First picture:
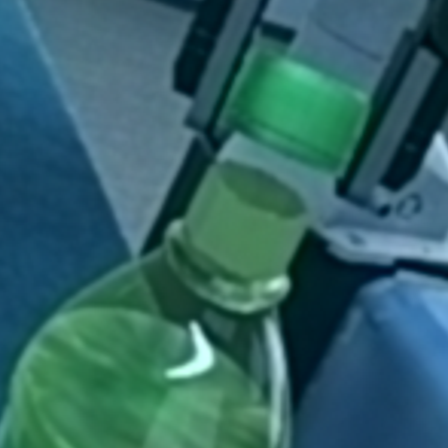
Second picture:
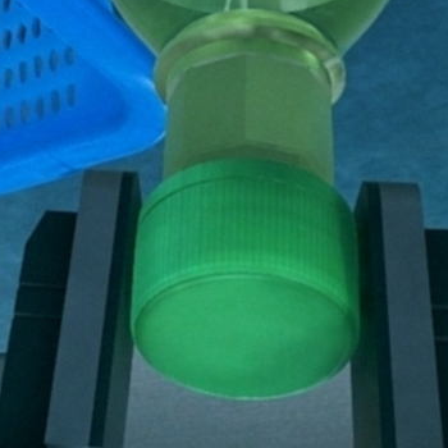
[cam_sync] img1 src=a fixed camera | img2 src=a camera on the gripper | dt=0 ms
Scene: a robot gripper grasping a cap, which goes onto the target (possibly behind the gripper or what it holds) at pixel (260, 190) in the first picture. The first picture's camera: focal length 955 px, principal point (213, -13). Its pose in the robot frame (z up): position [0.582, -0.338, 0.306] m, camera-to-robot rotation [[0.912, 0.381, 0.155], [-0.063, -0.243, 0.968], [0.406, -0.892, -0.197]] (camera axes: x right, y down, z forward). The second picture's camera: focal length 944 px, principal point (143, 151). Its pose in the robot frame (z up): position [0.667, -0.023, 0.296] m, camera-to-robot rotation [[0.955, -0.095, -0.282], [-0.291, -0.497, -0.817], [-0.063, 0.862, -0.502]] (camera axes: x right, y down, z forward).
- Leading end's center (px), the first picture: (279, 148)
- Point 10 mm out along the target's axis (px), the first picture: (279, 151)
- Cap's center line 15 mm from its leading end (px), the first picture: (307, 86)
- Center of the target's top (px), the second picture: (246, 183)
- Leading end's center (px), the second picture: (245, 233)
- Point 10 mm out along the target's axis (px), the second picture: (246, 245)
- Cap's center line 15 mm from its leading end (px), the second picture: (243, 321)
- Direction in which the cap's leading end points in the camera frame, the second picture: [0.09, -0.70, 0.71]
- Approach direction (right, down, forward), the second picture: [0.06, -0.86, 0.50]
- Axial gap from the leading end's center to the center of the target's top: 9.5 mm
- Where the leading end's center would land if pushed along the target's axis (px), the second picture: (246, 174)
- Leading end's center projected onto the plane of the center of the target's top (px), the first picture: (261, 185)
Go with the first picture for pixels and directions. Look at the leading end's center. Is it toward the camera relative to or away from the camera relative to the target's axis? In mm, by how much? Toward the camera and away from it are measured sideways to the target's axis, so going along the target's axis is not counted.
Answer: Away, 2.8 mm
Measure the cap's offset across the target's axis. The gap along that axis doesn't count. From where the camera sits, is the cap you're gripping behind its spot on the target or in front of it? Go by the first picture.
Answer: Behind
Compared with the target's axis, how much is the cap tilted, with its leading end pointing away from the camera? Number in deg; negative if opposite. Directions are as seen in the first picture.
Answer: -15.1
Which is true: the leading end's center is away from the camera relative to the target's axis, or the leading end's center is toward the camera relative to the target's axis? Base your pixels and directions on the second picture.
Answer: Toward
